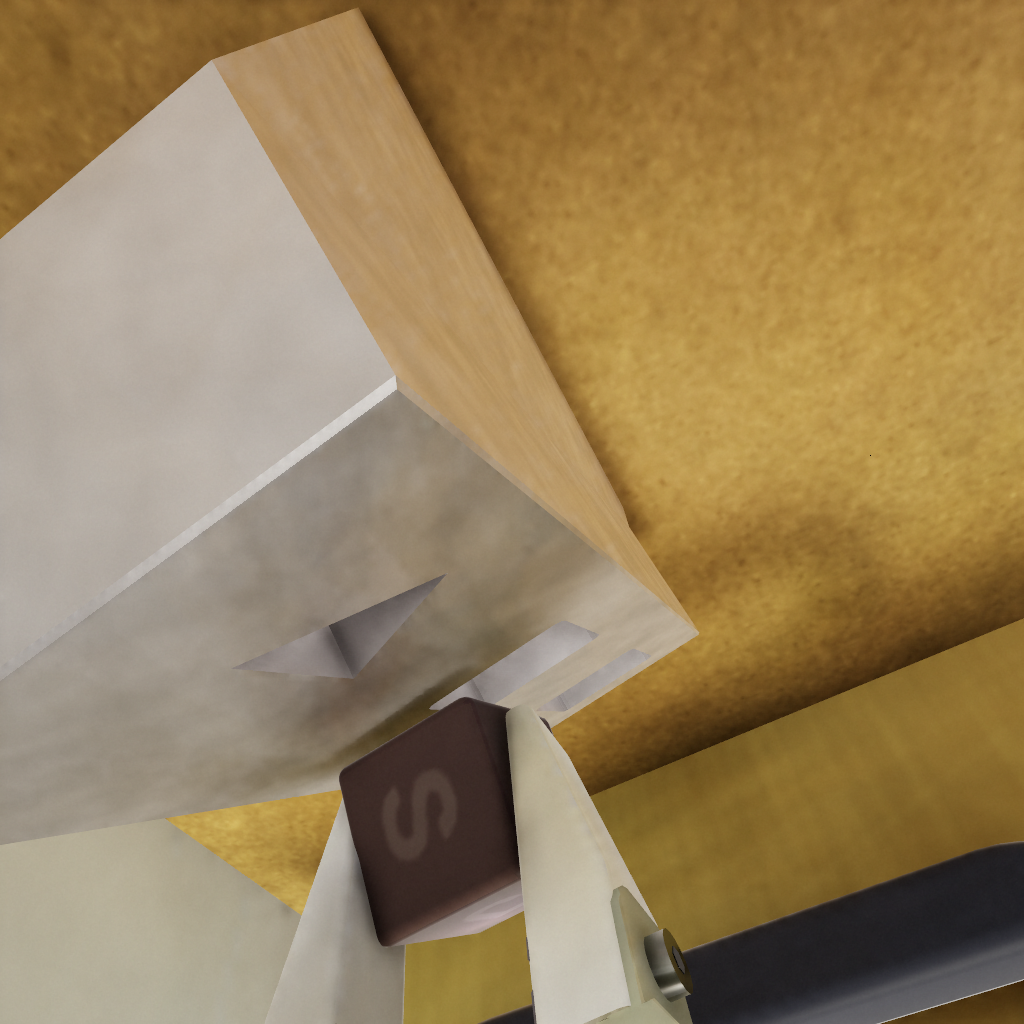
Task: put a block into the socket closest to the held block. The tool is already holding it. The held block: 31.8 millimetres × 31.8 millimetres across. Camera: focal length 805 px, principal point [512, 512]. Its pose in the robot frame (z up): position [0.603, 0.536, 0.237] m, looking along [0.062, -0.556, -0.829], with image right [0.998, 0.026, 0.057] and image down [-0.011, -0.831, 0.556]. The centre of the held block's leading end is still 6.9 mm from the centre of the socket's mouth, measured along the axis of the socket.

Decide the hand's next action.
Tilt the block's rear end 8 degrees to the right and 10 degrees away from the viewer, pivoting on its leading end. Twist it 7 degrees clockwise, as seen from its rear end. Move the block 20.0 mm to the right and 8.1 mm away from the viewer. Then push it straight in.

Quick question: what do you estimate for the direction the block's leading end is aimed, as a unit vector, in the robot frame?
[-0.29, 0.34, -0.89]

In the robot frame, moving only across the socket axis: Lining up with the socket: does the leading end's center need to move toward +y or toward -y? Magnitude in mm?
0.2 mm -y

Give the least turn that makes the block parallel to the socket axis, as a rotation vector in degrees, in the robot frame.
[8, 10, 1]

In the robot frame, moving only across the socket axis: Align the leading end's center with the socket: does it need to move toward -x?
no

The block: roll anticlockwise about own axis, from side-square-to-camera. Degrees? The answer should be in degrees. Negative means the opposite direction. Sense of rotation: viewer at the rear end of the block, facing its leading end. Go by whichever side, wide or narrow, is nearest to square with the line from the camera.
30

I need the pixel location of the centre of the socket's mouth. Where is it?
[519, 669]

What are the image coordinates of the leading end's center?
[445, 741]

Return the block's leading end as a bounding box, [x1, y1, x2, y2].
[332, 690, 547, 781]

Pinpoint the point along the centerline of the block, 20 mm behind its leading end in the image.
[477, 842]

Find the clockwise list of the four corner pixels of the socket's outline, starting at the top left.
[425, 709], [562, 619], [600, 635], [484, 710]

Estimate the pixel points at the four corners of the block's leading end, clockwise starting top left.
[332, 770], [464, 690], [547, 714], [430, 781]

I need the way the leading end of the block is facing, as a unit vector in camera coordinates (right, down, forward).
[-0.33, -0.78, 0.53]

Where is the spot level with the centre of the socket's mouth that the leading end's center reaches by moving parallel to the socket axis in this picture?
[430, 709]

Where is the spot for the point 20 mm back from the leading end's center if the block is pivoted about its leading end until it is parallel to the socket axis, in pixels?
[493, 837]
